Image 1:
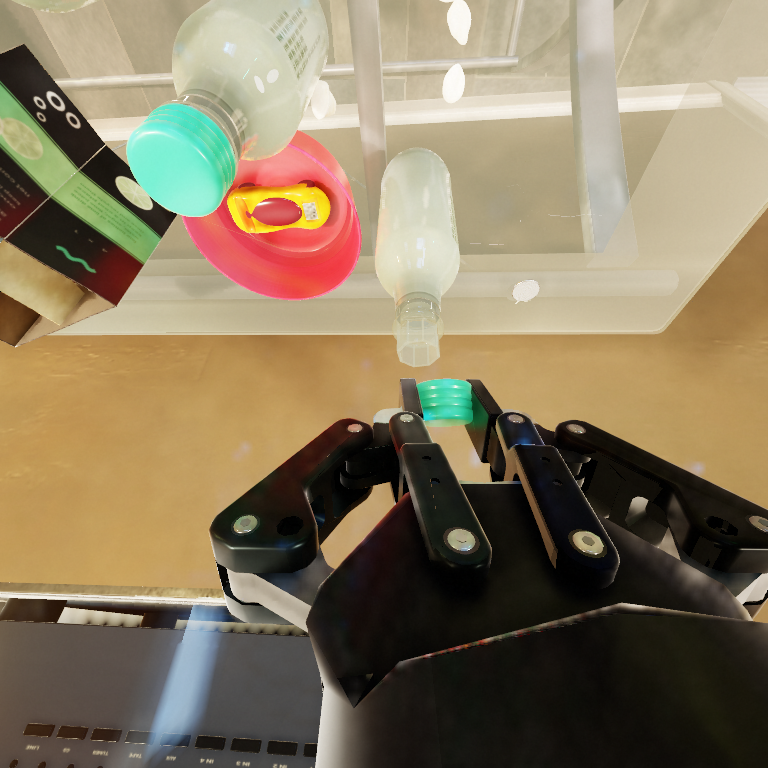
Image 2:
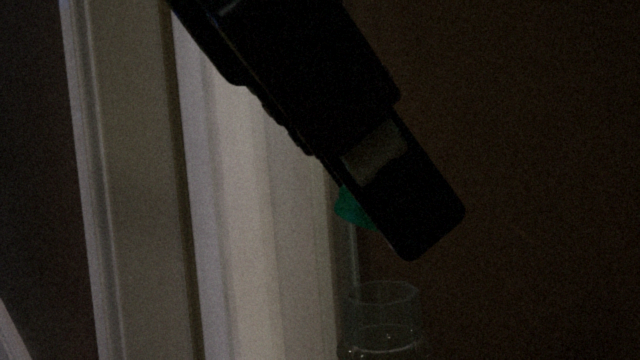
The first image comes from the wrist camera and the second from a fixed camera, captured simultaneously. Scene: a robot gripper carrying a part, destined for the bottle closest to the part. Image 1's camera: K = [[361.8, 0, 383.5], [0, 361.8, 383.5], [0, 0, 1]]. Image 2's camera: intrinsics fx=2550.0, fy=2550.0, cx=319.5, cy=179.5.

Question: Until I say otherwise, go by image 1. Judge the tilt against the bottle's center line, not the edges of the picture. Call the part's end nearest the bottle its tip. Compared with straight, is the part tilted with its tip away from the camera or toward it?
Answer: It's tilted with its tip toward the camera.
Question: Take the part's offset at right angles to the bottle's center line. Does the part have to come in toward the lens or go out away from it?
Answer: in
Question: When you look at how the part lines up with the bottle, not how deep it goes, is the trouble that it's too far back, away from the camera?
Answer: Yes
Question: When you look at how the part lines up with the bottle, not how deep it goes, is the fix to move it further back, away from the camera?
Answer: No
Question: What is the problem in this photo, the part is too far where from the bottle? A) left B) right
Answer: B
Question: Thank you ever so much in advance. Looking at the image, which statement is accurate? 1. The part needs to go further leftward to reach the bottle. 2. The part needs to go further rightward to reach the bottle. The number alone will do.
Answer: 1
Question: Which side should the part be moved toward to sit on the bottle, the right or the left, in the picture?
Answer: left
